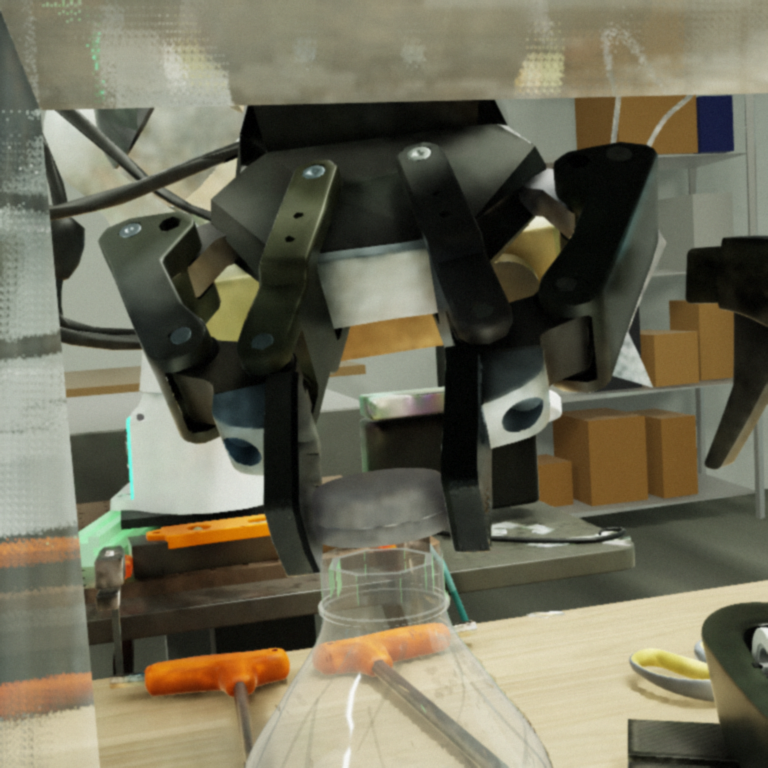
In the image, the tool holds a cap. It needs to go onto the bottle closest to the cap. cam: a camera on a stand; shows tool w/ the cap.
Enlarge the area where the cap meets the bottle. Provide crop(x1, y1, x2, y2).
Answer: crop(300, 460, 520, 680)
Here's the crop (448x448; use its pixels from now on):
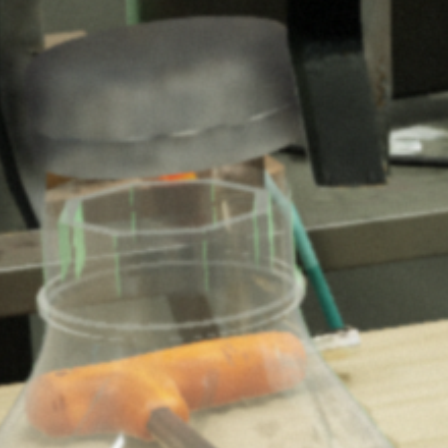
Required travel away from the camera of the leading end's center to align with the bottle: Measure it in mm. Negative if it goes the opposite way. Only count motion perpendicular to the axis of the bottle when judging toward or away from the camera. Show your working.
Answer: Leading end at (172, 141), bottle at (165, 205)
Gap along the axis ≈ 6.7 mm
Pushed straight on, it lands at (176, 211)
Its miss has a component of 6.0 px toward the camera
Scale that way ≈ 2.67 px/mm
Offset = 6.0 / 2.67 = 2.2 mm
=> 2.2
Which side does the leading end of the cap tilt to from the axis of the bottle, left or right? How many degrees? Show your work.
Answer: Leading end at (172, 141)
10 mm back along its center line: (158, 37)
If it were straight, that would be at (165, 36)
The difference has a component of 7.1 px left
At about 10.68 px/mm, that's 7.1 / 10.68 = 0.7 mm
Its tail end leans asin(0.7 / 10) = 4° that way, so its leading end points right
=> right, 4 deg
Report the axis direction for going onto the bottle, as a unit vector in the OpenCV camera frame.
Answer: [0.06, 0.99, 0.09]
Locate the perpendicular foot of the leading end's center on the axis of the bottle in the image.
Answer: (161, 137)
